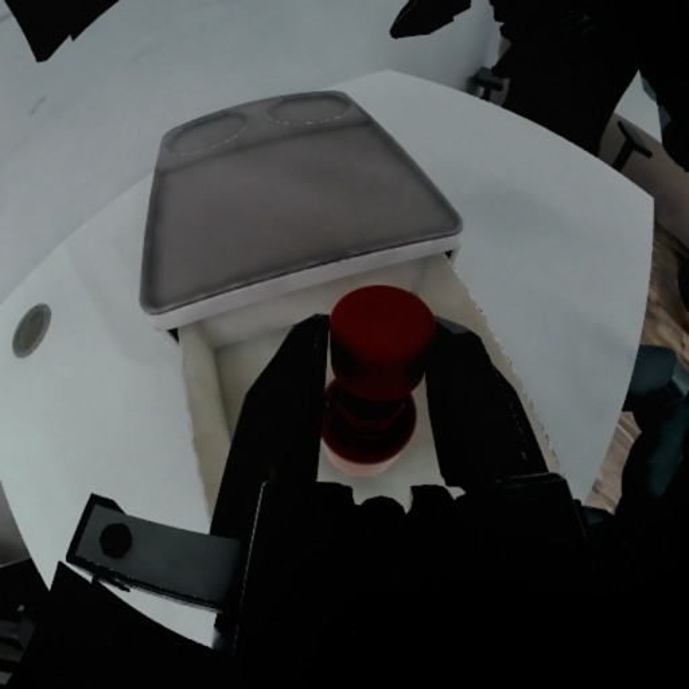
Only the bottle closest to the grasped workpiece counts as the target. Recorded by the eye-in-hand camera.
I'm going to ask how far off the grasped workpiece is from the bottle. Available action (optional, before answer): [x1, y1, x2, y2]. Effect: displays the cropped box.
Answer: [300, 300, 460, 460]
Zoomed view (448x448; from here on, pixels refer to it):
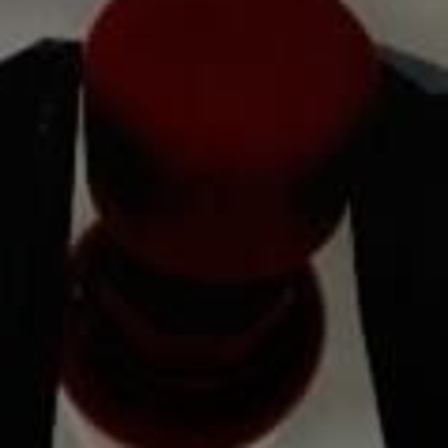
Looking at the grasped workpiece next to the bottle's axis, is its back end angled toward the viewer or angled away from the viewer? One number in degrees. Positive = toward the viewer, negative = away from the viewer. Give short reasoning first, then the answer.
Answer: If it were straight, the grasped workpiece would be seen about 25° from end-on
It's seen about 38° from end-on
Its back end leans 38 - 25 = 13° away from the viewer, so its leading end points toward the viewer
Answer: -13
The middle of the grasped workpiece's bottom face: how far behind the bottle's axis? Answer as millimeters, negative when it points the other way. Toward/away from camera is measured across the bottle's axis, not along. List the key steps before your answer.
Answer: Leading end at (219, 170), bottle at (202, 236)
Gap along the axis ≈ 5.7 mm
Pushed straight on, it lands at (215, 190)
Its miss has a component of 47.3 px away from the viewer
Scale that way ≈ 7.78 px/mm
Offset = 47.3 / 7.78 = 6.1 mm
Answer: 6.1
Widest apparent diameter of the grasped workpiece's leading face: 265 px
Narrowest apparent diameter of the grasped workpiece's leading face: 209 px
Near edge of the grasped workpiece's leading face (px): (197, 283)
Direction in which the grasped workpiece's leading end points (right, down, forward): [-0.01, 0.65, 0.76]
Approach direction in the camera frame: [0.01, 0.47, 0.88]
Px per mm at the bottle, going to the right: 8.5
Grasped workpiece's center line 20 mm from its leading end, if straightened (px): (235, 82)
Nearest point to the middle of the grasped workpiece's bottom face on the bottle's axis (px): (206, 218)
